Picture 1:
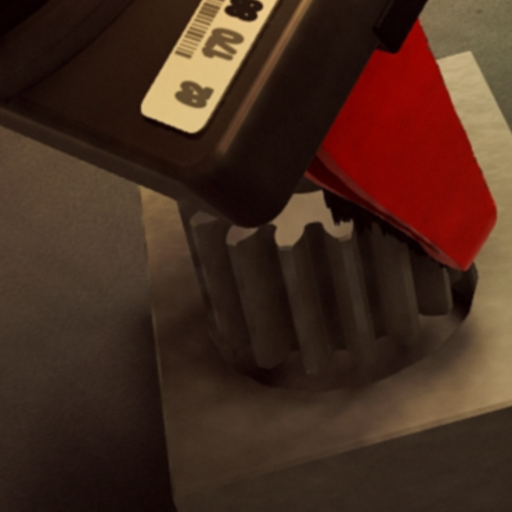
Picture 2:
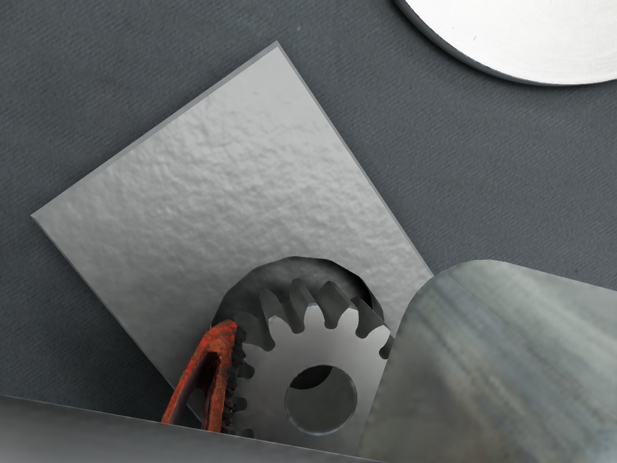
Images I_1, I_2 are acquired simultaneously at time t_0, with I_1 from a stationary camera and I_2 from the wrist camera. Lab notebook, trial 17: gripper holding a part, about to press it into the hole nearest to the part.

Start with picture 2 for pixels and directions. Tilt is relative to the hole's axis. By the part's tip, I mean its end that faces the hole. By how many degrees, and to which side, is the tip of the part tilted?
2.5° to the left
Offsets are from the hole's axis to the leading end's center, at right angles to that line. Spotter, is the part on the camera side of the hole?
No
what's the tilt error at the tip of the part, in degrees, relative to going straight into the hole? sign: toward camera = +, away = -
-1.9°
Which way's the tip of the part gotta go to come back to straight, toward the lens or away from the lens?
Toward
